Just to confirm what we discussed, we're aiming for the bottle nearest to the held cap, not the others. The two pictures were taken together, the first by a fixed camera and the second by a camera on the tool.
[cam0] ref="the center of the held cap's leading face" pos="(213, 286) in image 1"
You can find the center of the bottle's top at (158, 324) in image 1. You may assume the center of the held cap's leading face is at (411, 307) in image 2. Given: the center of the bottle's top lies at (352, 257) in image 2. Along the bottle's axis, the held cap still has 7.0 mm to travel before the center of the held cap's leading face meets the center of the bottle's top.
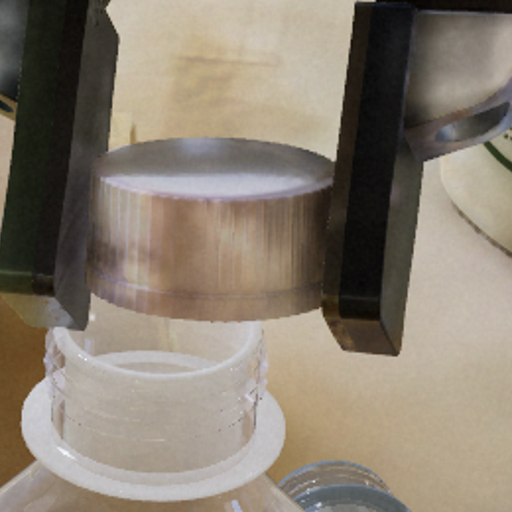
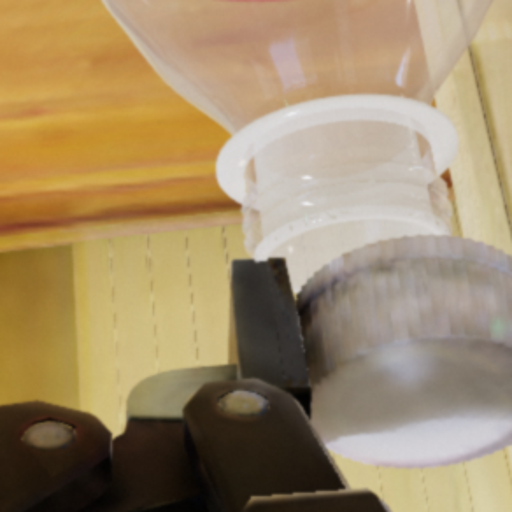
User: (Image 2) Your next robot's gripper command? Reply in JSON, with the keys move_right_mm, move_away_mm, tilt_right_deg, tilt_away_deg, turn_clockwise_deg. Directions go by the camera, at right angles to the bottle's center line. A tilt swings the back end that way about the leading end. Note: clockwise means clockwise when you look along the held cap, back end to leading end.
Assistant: {"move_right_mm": -6.3, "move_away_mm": -2.2, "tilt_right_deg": 1, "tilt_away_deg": 15, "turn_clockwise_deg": 0}
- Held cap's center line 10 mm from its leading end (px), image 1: (215, 204)
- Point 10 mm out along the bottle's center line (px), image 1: (161, 252)
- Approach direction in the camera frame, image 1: [-0.04, 0.85, 0.53]
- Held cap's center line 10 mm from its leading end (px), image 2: (423, 375)
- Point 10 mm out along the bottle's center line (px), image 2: (363, 331)
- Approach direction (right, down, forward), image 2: [-0.08, -0.87, 0.49]
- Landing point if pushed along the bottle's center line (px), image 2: (402, 256)
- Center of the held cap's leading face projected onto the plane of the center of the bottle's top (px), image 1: (211, 335)
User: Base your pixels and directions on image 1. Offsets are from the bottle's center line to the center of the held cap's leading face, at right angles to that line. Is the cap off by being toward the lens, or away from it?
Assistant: Toward the lens, 2.0 mm.
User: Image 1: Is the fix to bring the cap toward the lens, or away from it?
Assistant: Away from the lens, 2.0 mm.
